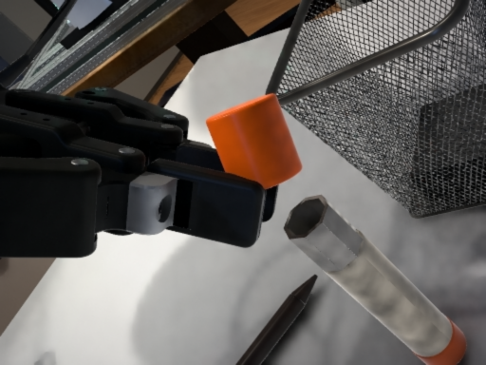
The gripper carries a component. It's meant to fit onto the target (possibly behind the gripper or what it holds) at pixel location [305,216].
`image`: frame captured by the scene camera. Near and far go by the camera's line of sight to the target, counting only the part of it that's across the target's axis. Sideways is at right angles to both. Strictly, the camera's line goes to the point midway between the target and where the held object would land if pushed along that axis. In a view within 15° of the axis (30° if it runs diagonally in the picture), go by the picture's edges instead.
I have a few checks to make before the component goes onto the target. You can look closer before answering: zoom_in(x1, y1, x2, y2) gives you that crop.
zoom_in(170, 110, 360, 300)
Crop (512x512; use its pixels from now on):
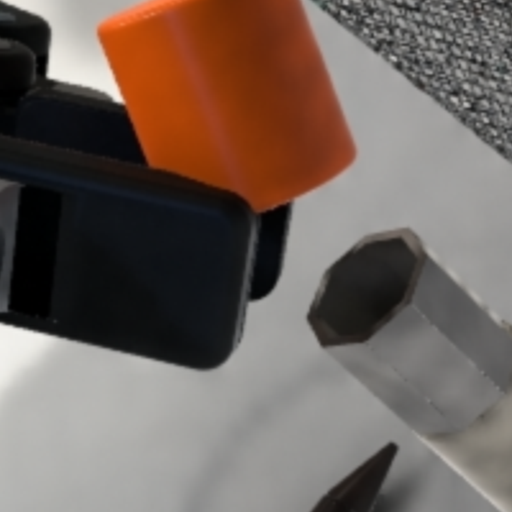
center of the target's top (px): (365, 287)
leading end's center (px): (266, 191)
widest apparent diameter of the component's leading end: 199 px
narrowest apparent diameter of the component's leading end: 36 px
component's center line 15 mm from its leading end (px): (222, 77)
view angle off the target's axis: 55.9°
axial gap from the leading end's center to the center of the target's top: 20.1 mm
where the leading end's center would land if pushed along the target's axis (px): (364, 286)
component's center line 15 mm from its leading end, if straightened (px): (186, 114)
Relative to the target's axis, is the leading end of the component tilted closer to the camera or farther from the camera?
closer
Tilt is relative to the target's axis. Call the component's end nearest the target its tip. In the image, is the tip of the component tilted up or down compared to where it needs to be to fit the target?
down
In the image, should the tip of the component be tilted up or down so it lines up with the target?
up
